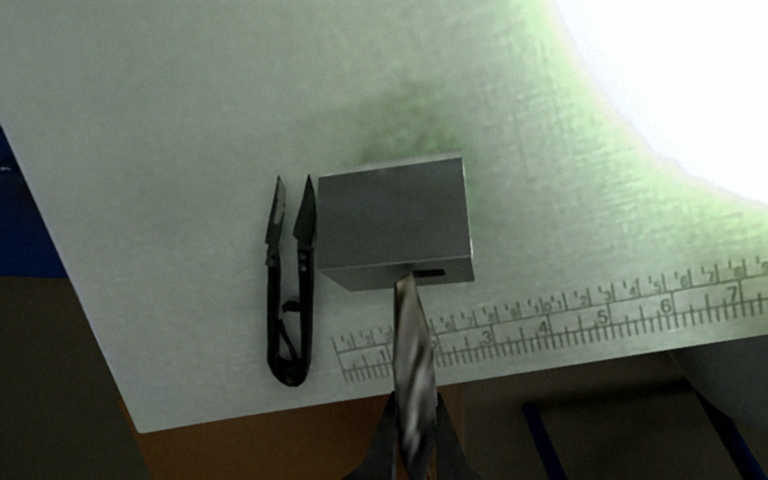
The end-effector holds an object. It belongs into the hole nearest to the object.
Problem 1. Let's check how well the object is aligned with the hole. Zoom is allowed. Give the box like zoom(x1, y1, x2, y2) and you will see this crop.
zoom(330, 230, 510, 410)
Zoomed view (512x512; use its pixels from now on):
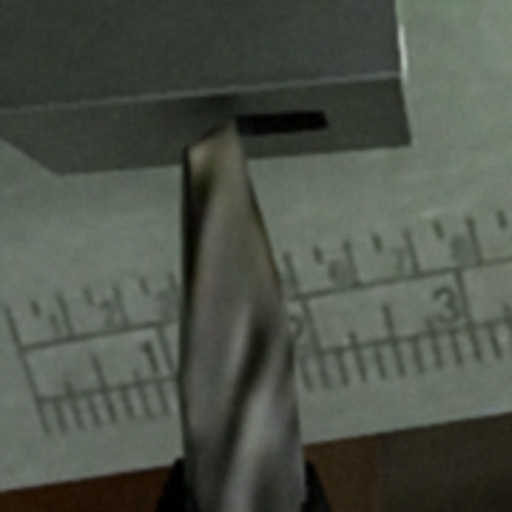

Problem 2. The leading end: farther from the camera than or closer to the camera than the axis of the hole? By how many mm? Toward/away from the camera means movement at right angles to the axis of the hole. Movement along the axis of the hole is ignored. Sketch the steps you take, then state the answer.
Leading end at (220, 118), hole at (277, 123)
Gap along the axis ≈ 1.1 mm
Pushed straight in, it lands at (219, 109)
Its miss has a component of 17.5 px closer to the camera
Scale that way ≈ 2.34 px/mm
Offset = 17.5 / 2.34 = 7.5 mm
So: Closer, 7.5 mm

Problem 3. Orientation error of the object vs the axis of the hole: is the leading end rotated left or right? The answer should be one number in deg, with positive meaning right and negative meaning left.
+1

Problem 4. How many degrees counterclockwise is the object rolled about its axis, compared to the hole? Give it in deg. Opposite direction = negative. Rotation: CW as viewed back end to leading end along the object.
-17

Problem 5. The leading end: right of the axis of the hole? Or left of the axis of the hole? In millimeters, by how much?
Left, 6.1 mm

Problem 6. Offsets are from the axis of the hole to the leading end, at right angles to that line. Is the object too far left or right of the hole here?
left

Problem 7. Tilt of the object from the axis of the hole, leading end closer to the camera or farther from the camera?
Closer
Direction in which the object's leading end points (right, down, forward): [-0.04, -1.00, 0.08]
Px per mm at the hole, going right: 9.2
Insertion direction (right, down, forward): [-0.03, -0.95, 0.32]
